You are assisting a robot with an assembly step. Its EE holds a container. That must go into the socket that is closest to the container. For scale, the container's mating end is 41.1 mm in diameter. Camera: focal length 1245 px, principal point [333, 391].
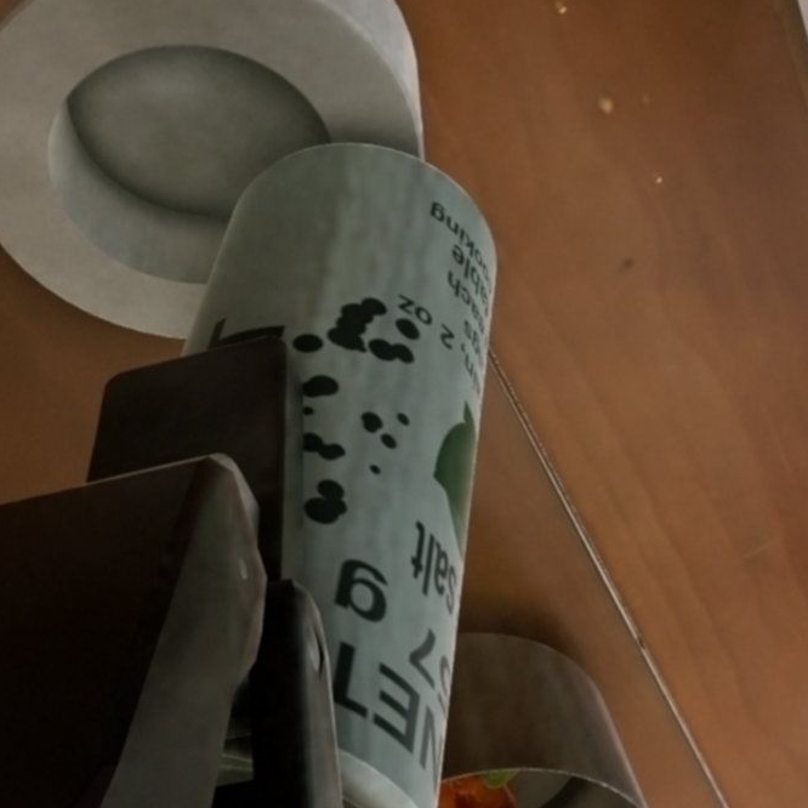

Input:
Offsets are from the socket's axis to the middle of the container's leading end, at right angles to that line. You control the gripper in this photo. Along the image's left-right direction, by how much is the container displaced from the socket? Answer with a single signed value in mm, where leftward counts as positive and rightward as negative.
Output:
-25.9 mm

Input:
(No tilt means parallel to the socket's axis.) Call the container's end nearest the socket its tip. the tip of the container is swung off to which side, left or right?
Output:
right

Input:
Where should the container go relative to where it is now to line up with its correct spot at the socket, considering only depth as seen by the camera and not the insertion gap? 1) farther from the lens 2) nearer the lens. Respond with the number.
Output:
2
